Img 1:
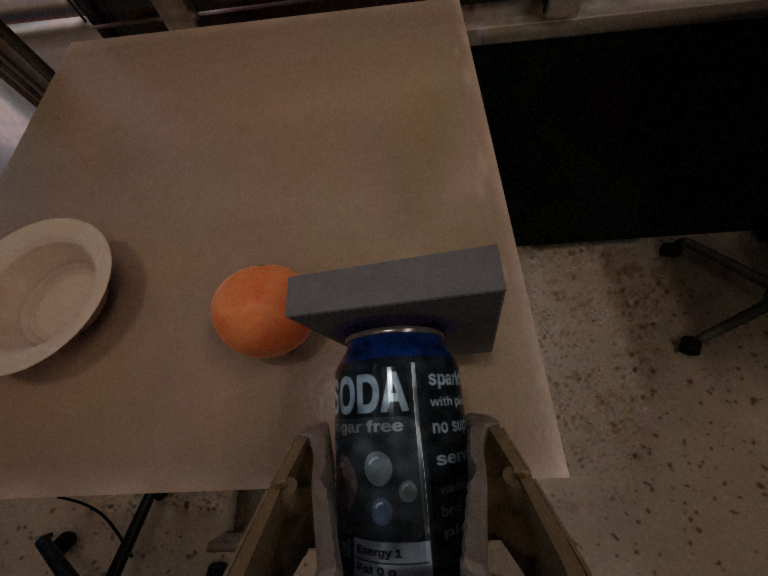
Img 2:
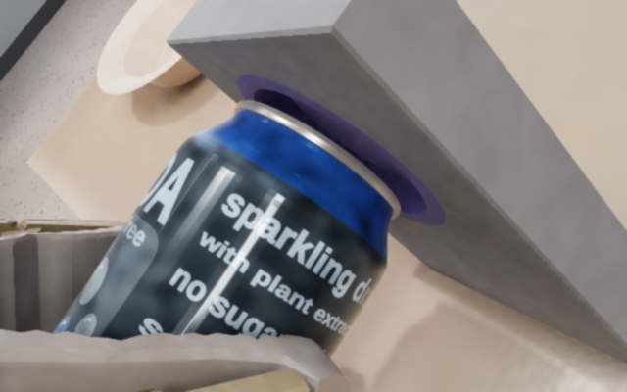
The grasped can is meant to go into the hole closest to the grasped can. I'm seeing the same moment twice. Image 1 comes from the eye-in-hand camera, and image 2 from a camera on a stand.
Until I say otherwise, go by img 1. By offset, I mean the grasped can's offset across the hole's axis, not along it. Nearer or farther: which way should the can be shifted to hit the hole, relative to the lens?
Farther
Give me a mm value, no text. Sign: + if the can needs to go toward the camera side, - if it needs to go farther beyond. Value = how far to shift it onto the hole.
-5.2
